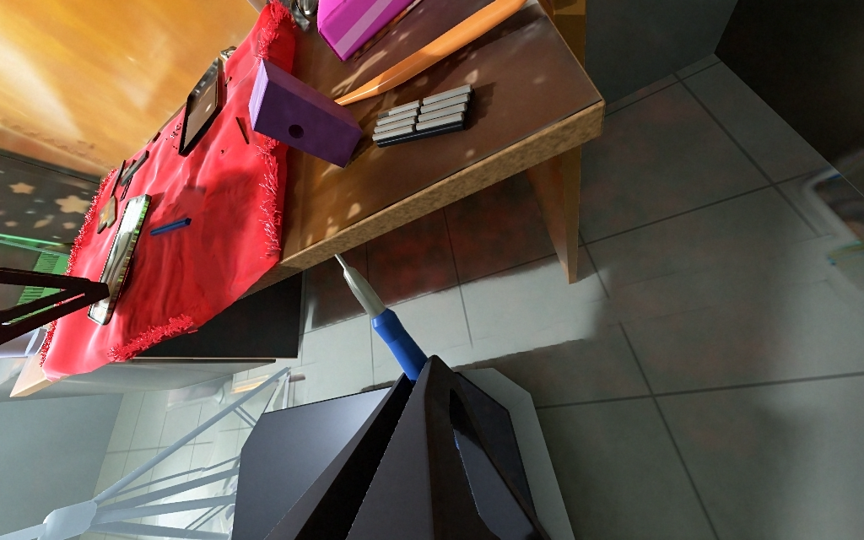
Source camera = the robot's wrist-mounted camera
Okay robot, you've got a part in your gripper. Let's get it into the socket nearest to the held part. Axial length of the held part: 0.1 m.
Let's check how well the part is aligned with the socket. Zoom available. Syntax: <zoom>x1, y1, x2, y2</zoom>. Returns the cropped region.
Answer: <zoom>200, 40, 440, 280</zoom>
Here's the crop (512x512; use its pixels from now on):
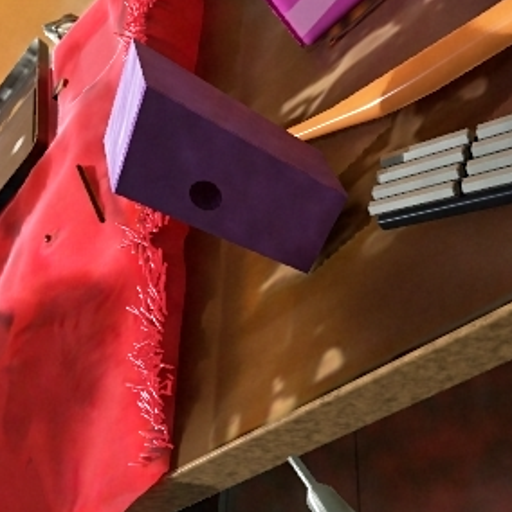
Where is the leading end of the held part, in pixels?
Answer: (291,456)
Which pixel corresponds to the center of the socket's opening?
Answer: (205,195)
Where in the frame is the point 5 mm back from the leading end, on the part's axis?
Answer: (308,480)
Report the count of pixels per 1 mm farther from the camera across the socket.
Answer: 4.2
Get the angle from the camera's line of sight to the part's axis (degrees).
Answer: 83 degrees
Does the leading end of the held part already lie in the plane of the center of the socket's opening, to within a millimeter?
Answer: No
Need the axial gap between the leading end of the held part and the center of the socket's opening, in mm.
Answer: 93.7 mm
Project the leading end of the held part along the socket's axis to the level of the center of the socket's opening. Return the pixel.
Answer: (204,194)
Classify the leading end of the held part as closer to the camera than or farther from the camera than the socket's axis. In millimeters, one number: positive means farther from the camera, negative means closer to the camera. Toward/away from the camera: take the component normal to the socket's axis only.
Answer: -0.4
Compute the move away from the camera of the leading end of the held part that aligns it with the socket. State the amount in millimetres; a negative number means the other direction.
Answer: 0.4
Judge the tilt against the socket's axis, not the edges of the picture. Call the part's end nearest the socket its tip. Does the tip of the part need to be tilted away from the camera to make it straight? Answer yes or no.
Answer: yes
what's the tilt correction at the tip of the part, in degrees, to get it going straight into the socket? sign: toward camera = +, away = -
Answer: -34°
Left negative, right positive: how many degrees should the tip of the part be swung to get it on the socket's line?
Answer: 17°
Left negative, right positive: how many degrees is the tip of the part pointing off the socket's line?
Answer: -17°
